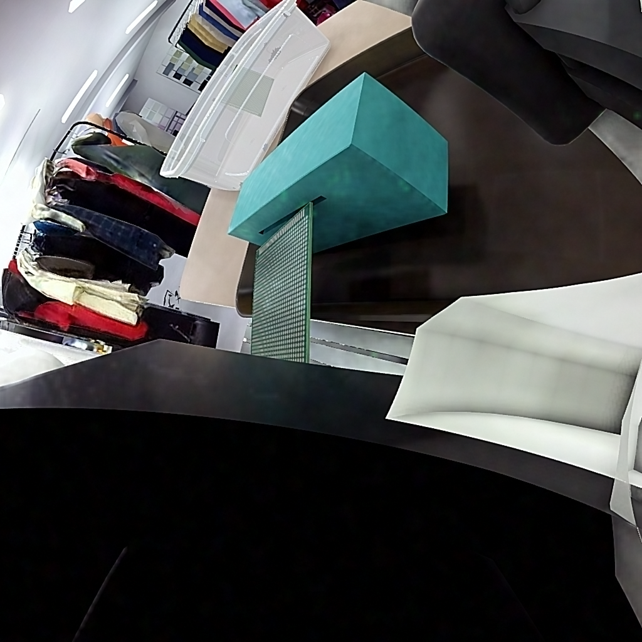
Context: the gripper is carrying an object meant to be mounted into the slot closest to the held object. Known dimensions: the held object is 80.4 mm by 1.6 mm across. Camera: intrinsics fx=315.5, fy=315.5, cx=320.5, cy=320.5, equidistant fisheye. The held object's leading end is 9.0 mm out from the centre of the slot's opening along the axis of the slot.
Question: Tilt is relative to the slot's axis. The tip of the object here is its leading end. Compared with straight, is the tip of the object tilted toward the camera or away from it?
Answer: The tip is tilted 4° away from the camera.

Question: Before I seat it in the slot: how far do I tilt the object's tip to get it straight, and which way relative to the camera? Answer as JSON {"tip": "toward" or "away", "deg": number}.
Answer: {"tip": "toward", "deg": 4}

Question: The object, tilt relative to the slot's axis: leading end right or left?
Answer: Left

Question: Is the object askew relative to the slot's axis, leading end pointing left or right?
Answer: Left

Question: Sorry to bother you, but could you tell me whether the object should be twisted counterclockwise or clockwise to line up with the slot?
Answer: Clockwise

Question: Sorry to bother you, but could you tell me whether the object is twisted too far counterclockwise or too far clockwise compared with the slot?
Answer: Counterclockwise
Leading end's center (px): x=279, y=230
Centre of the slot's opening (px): x=286, y=218
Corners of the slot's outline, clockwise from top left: x=258, y=232, x=321, y=195, x=326, y=198, x=262, y=234
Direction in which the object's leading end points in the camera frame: [0.01, -0.99, 0.17]
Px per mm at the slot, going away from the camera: 0.6
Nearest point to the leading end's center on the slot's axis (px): x=283, y=230
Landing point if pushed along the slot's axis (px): x=283, y=217
